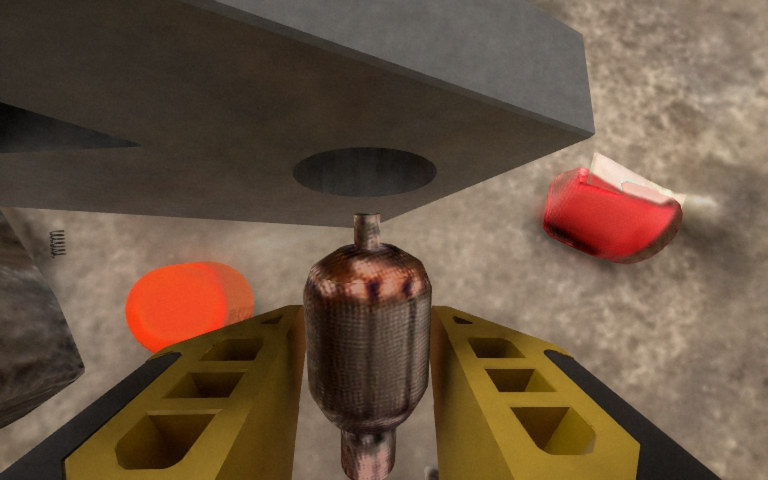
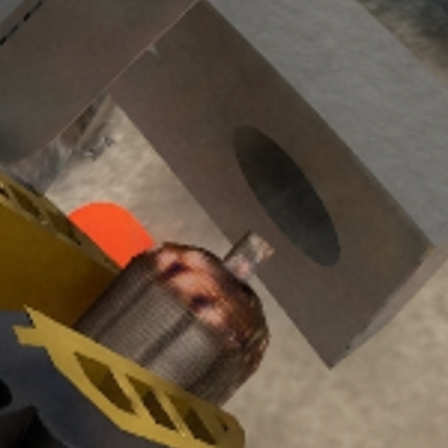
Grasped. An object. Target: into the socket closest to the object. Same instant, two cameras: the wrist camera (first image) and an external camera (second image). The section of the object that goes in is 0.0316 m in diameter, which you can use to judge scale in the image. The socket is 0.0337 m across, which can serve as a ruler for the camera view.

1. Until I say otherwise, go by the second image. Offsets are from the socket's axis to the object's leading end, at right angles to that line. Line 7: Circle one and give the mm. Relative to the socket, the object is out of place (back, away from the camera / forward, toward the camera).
Back, away from the camera, 5 mm
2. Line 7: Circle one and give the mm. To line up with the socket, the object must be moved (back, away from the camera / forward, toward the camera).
Forward, toward the camera, 5 mm
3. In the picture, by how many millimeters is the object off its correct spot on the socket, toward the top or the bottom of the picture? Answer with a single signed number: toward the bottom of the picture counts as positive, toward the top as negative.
+4 mm
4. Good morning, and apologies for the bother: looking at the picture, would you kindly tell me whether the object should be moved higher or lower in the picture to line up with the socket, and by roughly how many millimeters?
Higher, by 4 mm
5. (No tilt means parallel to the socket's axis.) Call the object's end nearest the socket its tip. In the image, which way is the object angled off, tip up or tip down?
Tip up
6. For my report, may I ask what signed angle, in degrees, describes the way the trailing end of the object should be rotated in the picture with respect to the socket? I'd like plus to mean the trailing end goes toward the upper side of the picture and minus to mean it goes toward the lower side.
+12°
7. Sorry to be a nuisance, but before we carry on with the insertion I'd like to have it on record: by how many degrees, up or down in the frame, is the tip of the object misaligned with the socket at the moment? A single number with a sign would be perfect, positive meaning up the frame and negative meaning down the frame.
+12°
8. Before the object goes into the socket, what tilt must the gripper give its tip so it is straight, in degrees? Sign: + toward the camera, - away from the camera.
-16°
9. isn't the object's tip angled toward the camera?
yes
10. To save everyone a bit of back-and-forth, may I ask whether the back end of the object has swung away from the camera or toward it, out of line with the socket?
Away
